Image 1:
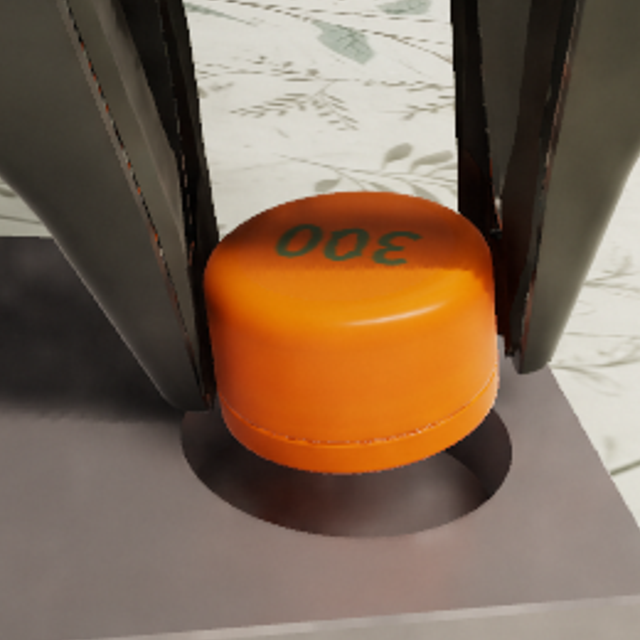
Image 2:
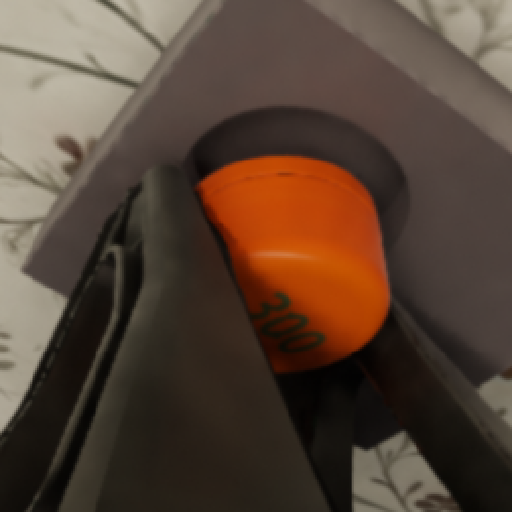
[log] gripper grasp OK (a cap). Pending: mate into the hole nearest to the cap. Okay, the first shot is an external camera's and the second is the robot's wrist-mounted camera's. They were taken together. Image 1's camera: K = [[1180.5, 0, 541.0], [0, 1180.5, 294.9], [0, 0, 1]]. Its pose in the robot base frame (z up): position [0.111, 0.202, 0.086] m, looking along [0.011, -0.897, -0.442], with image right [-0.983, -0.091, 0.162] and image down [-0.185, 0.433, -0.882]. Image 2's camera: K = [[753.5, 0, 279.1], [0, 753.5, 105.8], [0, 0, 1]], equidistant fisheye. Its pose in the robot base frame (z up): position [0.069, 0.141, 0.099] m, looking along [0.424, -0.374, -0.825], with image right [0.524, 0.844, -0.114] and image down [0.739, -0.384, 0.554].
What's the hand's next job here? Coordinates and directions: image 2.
Tilt the cap's tail end 10° left and 3° toward the camera, pivoting on its leading end. Then slide it straight in.
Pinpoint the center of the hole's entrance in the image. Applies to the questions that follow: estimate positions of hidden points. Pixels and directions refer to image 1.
(351, 433)
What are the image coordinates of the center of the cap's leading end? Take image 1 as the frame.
(361, 386)
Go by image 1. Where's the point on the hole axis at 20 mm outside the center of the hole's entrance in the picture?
(368, 272)
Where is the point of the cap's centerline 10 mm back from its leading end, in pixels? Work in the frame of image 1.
(354, 310)
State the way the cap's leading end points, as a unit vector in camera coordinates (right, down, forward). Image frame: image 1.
[0.00, 0.85, 0.52]
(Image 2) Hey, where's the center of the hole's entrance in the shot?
(292, 203)
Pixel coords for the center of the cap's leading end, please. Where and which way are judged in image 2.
(277, 228)
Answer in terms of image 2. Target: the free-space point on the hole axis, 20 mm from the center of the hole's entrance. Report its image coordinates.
(277, 299)
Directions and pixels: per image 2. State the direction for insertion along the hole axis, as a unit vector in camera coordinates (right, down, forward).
[0.11, -0.55, 0.82]
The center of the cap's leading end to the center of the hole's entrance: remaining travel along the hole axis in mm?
5.0 mm
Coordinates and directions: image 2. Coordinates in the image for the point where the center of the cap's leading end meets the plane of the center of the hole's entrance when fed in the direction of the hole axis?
(281, 206)
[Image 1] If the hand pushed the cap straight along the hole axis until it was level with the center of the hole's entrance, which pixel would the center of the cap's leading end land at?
(357, 423)
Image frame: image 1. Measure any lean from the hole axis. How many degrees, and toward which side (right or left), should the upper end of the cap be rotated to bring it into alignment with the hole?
10° to the right
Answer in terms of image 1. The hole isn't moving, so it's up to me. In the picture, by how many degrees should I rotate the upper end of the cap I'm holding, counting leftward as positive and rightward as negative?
-10°
